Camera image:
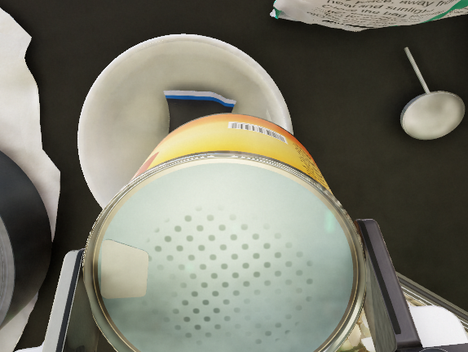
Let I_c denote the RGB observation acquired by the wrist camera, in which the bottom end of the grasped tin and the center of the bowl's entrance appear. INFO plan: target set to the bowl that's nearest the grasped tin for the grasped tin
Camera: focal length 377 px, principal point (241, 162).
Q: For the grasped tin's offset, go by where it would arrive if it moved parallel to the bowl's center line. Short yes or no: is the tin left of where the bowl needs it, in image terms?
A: No

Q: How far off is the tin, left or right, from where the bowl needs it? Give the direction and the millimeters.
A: 25 mm right

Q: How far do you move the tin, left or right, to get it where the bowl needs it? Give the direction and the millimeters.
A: 25 mm left

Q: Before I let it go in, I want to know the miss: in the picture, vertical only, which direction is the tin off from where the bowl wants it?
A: Down

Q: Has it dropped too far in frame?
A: Yes

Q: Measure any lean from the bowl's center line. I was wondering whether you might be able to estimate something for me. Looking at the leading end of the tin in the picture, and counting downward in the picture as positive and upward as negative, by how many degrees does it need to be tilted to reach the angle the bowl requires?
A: +10°

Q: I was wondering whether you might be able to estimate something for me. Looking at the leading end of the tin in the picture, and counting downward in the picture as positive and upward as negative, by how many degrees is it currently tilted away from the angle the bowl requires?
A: -10°
